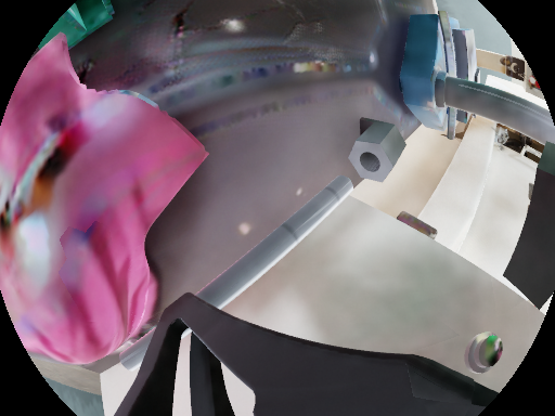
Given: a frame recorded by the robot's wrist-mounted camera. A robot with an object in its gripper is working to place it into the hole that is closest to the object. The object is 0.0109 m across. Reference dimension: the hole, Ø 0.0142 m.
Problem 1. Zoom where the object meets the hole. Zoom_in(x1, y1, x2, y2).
zoom_in(280, 110, 420, 250)
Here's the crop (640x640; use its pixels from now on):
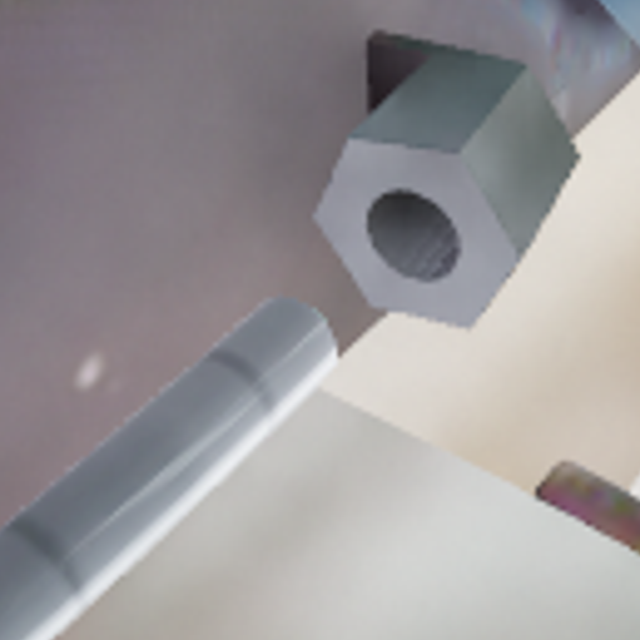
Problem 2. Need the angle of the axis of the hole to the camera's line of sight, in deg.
40 degrees
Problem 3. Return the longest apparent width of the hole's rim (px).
105 px
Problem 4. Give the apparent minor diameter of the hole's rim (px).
77 px
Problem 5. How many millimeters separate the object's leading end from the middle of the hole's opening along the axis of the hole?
29.8 mm
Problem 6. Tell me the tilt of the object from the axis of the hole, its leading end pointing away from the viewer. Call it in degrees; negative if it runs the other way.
-1
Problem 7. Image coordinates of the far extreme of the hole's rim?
(388, 265)
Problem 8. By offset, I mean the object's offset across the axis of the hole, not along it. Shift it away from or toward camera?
Away
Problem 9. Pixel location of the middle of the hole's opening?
(412, 236)
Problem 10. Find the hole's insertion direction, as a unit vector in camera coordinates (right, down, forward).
[0.68, -0.63, 0.38]
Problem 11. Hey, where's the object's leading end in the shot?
(300, 333)
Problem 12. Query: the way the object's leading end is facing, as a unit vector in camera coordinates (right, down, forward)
[0.73, -0.58, 0.35]
